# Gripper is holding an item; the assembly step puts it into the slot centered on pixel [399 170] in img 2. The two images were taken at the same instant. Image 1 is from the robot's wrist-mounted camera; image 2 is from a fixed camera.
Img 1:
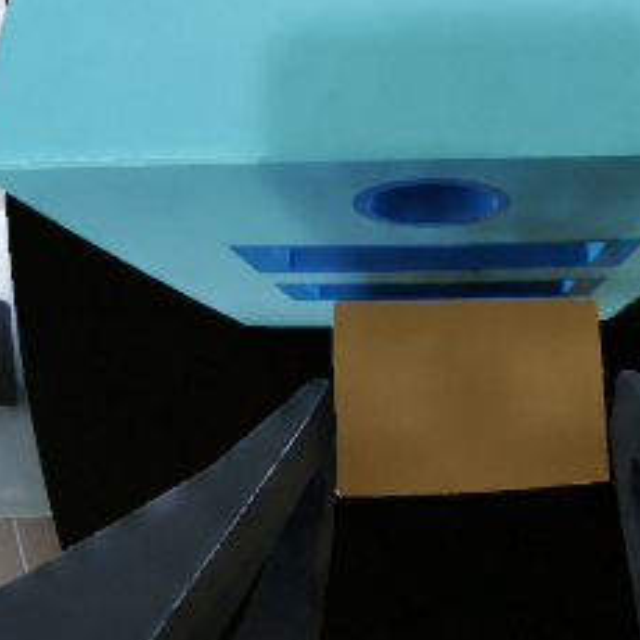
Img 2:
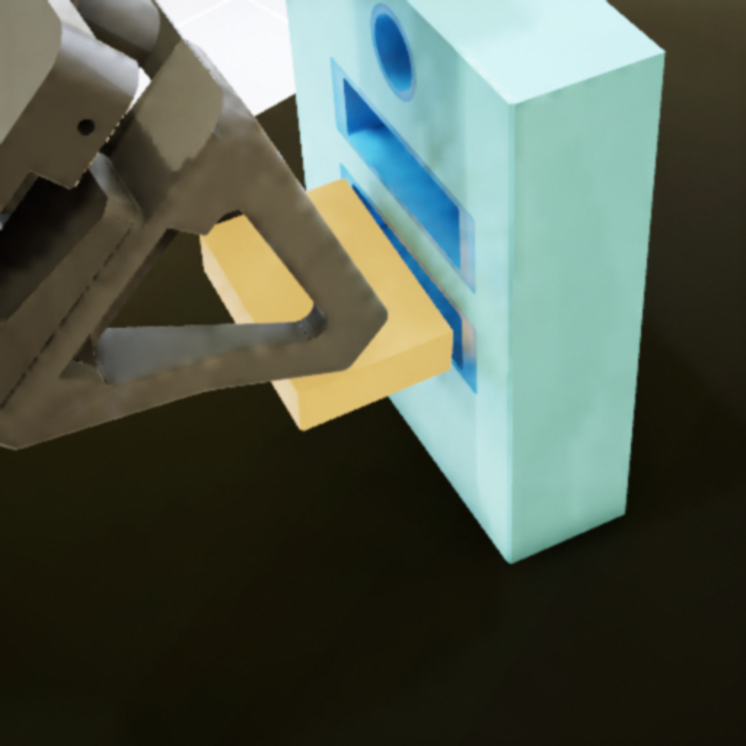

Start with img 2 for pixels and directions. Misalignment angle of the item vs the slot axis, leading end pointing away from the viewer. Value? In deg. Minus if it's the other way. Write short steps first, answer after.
Leading end at x=397, y=270
20 mm back along its center line: x=310, y=304
If it were straight, that would be at x=309, y=303
The difference has a component of 0.1 px toward the viewer
At about 1.27 px/mm, that's 0.1 / 1.27 = 0.1 mm
Its tail end leans asin(0.1 / 20) = 0° that way
=> 0
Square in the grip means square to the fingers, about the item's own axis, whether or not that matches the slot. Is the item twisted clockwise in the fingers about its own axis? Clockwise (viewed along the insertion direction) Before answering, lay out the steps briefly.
Across its leading end, its midline runs from x=345, y=196 to x=453, y=351
Square in the fingers, that would run from x=346, y=209 to x=453, y=338
So it's rolled about 9° clockwise
=> Yes
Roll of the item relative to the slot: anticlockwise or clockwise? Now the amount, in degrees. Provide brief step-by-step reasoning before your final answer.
Across its leading end, its midline runs from x=345, y=196 to x=453, y=351
Matched to the slot, that would run from x=345, y=208 to x=453, y=339
So it's rolled about 8° clockwise
=> Clockwise, 8°
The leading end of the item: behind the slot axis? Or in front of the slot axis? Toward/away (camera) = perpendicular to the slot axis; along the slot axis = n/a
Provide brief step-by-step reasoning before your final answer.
Img 2: leading end at x=397, y=270, slot at x=399, y=170
Img 1: leading end at x=464, y=305, slot at x=437, y=259
Let g be the gap along the axis, d the offset away from img 2's camera, and s the offset downward in img 2
s ≈ 19.1 mm
In img 2 it looks 7.3 mm out along the axis: 0.94 g + 0.33 d - 0.01 s = 7.3
In img 1 it looks 4.8 mm across the axis (right is positive): -0.73 d + 0.69 s = 4.8
Solving: g = 3.9 mm, d = 11.5 mm
=> Behind
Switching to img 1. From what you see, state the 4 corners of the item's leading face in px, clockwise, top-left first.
x=333, y=300, x=598, y=296, x=577, y=307, x=335, y=311
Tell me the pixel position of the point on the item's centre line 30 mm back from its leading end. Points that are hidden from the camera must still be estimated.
x=470, y=467
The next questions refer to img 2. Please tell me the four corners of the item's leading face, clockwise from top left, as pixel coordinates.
x=344, y=175, x=454, y=330, x=452, y=370, x=345, y=217
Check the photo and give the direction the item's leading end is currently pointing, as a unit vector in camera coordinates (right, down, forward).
[0.89, -0.36, 0.28]
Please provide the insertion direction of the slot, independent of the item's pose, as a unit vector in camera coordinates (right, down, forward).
[0.90, -0.35, 0.28]
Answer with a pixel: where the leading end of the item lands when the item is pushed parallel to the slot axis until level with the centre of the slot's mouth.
x=413, y=264
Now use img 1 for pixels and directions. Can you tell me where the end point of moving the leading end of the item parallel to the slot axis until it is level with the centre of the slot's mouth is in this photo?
x=463, y=285
